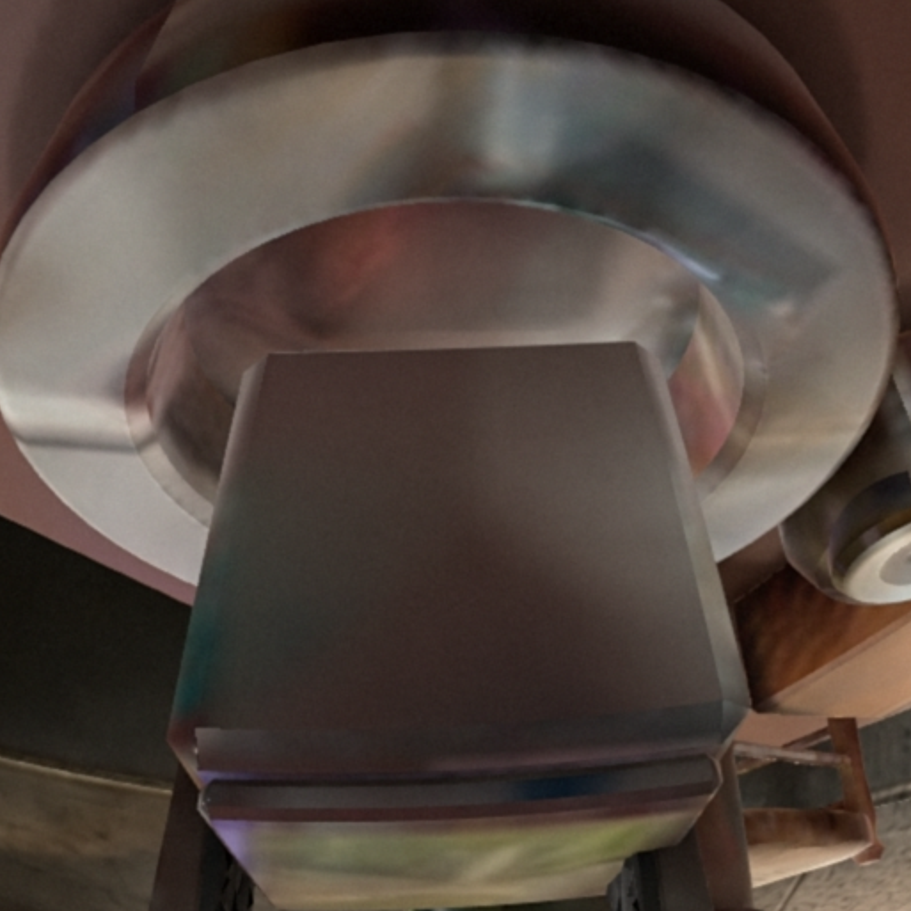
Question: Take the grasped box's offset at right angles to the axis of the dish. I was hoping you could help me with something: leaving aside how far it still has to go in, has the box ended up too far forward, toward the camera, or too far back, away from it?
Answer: forward
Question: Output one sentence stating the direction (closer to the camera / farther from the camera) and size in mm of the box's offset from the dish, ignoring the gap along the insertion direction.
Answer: The box is 8.1 mm closer to the camera.
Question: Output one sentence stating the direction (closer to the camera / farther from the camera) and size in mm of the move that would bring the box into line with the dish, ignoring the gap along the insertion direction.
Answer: Move it 8.1 mm farther from the camera.
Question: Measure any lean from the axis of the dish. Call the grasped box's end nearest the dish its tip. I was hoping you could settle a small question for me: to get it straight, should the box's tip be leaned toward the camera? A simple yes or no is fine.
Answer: Yes
